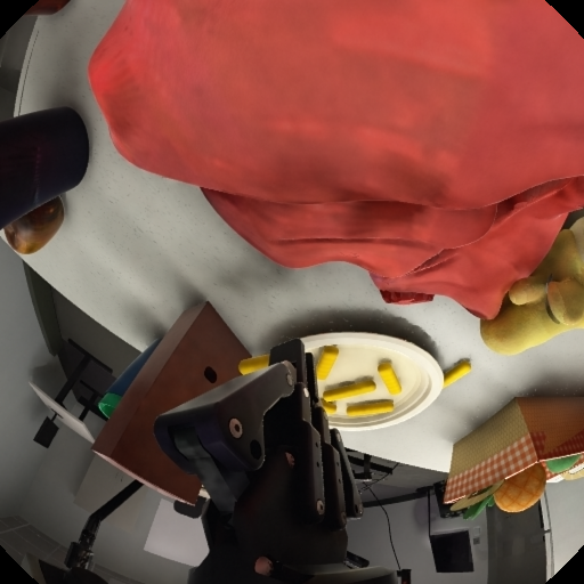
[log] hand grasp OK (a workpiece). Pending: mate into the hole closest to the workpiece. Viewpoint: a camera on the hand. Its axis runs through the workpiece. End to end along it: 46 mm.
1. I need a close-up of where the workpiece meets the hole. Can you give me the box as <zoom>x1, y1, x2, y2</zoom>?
<zoom>180, 310, 300, 430</zoom>
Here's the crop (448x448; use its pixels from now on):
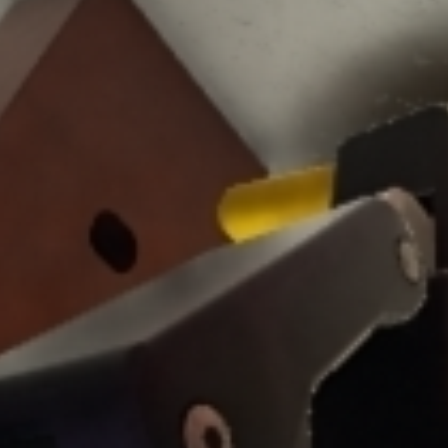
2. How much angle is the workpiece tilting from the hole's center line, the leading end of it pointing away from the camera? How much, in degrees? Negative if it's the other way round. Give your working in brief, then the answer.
If it were straight, the workpiece would be seen about 51° from end-on
It's seen about 53° from end-on
Its back end leans 53 - 51 = 2° away from the camera, so its leading end points towards the camera
So: -2
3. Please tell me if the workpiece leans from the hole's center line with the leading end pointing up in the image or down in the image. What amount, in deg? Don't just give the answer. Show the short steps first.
Leading end at (231, 220)
20 mm back along its center line: (320, 202)
If it were straight, that would be at (318, 204)
The difference has a component of 1.9 px up in the image
At about 5.64 px/mm, that's 1.9 / 5.64 = 0.3 mm
Its back end leans asin(0.3 / 20) = 1° that way, so its leading end points down in the image
So: Down, 1°
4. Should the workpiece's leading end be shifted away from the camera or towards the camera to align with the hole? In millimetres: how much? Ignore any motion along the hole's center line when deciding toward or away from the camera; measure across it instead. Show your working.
Leading end at (231, 220), hole at (114, 242)
Gap along the axis ≈ 27.1 mm
Pushed straight in, it lands at (129, 238)
Its miss has a component of 15.8 px away from the camera
Scale that way ≈ 3.47 px/mm
Offset = 15.8 / 3.47 = 4.6 mm
So: Towards, 4.6 mm
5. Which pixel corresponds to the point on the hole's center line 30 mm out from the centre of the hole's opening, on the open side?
(228, 222)
